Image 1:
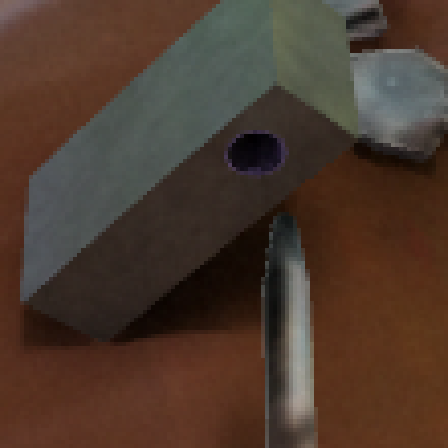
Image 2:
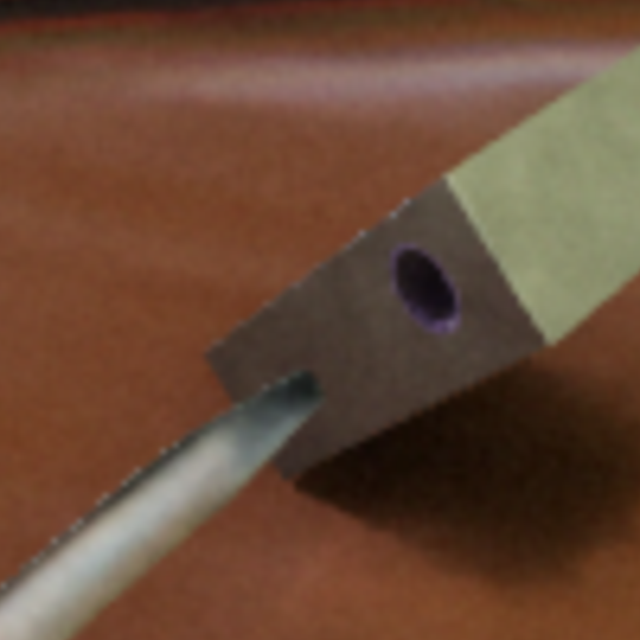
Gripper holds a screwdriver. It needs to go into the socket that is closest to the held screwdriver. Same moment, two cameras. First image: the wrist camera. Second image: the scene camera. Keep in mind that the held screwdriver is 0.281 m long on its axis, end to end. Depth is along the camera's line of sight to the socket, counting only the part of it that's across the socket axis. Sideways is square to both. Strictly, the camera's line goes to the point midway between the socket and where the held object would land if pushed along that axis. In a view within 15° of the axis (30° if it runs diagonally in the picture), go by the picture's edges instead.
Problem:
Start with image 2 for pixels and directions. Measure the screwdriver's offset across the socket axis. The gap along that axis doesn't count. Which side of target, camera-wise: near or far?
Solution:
Near.
